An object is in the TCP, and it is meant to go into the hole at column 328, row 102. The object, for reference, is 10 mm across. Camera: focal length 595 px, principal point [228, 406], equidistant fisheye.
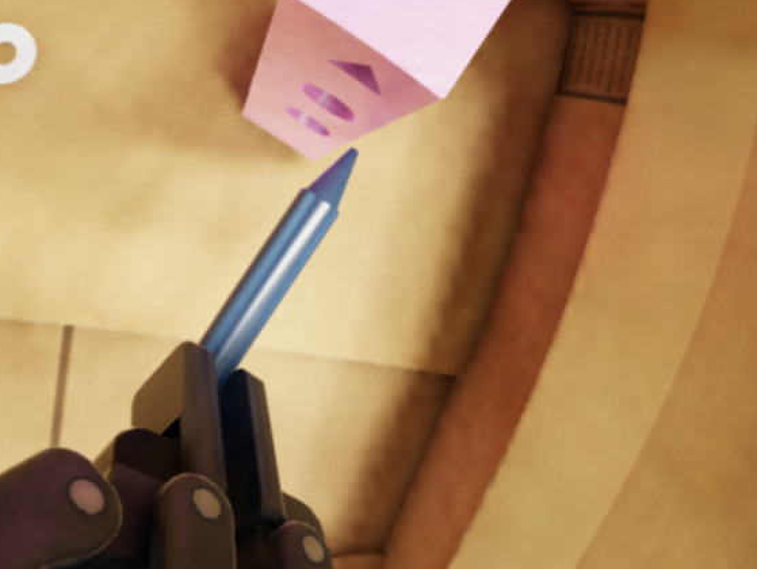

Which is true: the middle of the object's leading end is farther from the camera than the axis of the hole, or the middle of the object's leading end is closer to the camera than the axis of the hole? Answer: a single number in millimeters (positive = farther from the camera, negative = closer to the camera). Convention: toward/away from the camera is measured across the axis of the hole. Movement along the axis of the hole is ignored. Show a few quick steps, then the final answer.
Leading end at [355, 149], hole at [328, 102]
Gap along the axis ≈ 2.4 mm
Pushed straight in, it lands at [361, 140]
Its miss has a component of 13.9 px farther from the camera
Scale that way ≈ 1.15 px/mm
Offset = 13.9 / 1.15 = 12.1 mm
=> 12.1
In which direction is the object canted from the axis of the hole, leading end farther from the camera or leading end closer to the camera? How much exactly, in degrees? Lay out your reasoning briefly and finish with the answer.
If it were straight, the object would be seen about 77° from end-on
It's seen about 72° from end-on
Its rear end leans 77 - 72 = 5° closer to the camera, so its leading end points farther from the camera
=> 5° farther
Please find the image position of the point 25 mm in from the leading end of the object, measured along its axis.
[292, 242]
